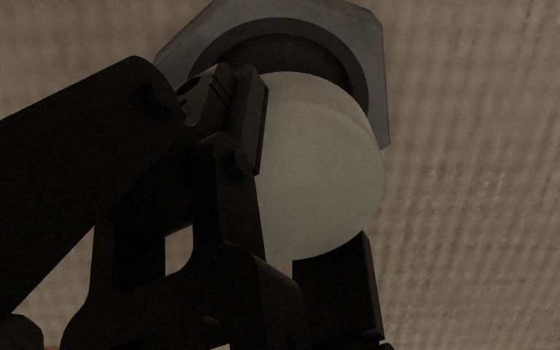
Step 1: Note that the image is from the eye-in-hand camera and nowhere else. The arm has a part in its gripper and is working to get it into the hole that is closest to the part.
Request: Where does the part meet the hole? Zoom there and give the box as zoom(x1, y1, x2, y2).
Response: zoom(80, 0, 390, 310)
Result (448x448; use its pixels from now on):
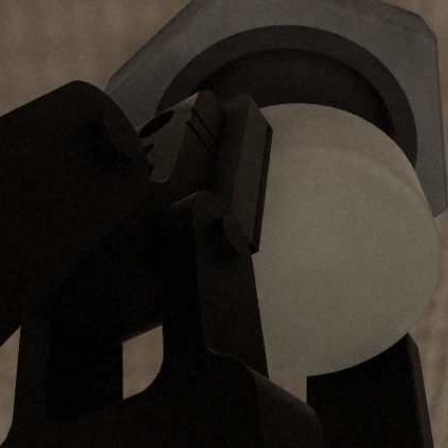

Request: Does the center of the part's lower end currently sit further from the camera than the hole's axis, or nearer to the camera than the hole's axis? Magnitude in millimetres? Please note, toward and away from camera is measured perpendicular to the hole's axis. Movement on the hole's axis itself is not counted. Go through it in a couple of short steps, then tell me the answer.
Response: Leading end at (295, 221), hole at (284, 160)
Gap along the axis ≈ 31.4 mm
Pushed straight in, it lands at (285, 153)
Its miss has a component of 6.6 px nearer to the camera
Scale that way ≈ 3.88 px/mm
Offset = 6.6 / 3.88 = 1.7 mm
Final answer: 1.7 mm nearer

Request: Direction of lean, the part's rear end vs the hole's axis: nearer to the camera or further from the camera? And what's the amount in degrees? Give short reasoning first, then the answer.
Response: Leading end at (295, 221)
10 mm back along its center line: (298, 250)
If it were straight, that would be at (298, 249)
The difference has a component of 1.2 px further from the camera
At about 4.51 px/mm, that's 1.2 / 4.51 = 0.3 mm
Its rear end leans asin(0.3 / 10) = 2° that way, so its leading end points nearer to the camera
Final answer: 2° further
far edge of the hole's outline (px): (297, 254)
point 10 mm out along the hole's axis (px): (286, 179)
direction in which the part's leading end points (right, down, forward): [-0.05, -0.57, 0.82]
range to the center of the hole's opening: 17.1 cm
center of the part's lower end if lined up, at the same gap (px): (293, 229)
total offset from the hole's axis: 1.8 mm
